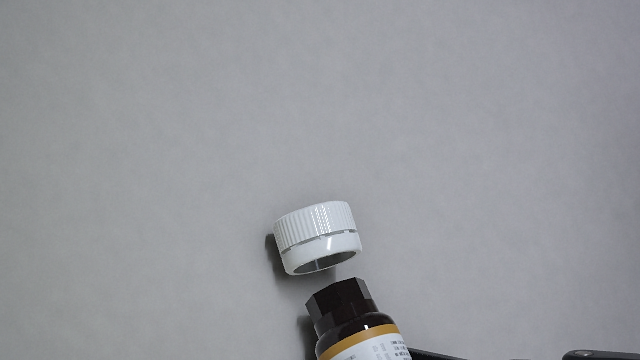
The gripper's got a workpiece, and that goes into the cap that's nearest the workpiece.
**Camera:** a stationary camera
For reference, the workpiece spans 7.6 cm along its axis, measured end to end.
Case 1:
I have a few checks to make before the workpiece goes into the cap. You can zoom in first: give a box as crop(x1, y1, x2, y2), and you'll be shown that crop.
crop(240, 190, 410, 360)
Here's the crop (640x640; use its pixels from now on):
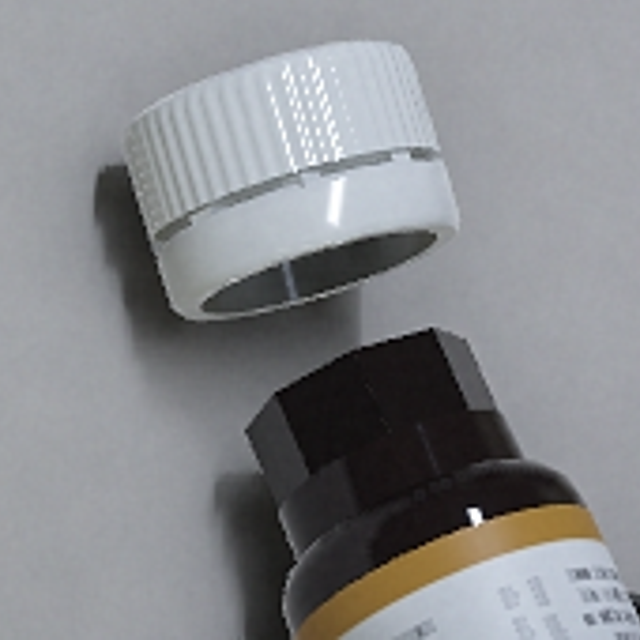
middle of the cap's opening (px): (318, 272)
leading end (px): (355, 383)
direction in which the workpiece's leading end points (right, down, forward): [-0.39, -0.87, 0.31]
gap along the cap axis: 8.9 mm
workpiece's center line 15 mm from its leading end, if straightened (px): (414, 574)
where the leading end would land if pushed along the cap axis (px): (320, 271)

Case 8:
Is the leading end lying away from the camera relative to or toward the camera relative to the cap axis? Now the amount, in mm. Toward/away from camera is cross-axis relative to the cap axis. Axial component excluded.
toward, 0.3 mm

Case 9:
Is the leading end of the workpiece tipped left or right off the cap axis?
left

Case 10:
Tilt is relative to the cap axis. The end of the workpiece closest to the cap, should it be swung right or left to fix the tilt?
It should be swung right.

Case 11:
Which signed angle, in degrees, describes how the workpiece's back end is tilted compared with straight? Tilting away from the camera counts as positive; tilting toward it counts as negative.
-6°

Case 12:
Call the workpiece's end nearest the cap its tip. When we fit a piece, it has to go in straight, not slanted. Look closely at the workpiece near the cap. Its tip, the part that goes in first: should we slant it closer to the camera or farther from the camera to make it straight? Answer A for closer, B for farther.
A
